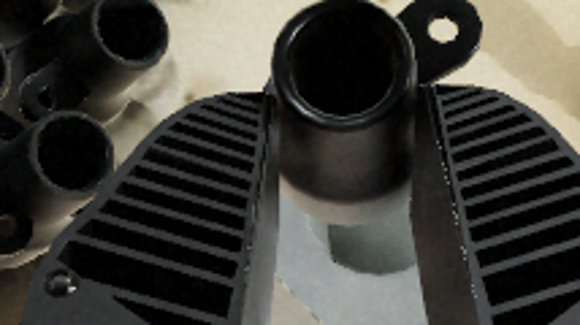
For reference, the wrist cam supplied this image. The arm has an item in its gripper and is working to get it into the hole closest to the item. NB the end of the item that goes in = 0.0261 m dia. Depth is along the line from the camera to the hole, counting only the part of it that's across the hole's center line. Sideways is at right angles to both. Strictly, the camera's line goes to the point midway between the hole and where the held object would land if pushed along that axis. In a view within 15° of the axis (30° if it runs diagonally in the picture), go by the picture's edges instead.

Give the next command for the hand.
Tilt the item's back end 6° left and 7° farther from the camera, pivoting on its leading end. Move the item 0.6 mm left and 0.5 mm farther from the camera. Then push it straight in.
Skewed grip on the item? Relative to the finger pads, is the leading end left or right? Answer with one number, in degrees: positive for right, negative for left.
+2
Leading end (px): [349, 141]
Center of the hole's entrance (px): [379, 198]
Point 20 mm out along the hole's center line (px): [360, 166]
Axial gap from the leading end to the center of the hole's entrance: 34.2 mm
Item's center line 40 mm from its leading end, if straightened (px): [293, 49]
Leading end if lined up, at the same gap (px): [344, 141]
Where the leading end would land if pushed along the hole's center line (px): [384, 198]
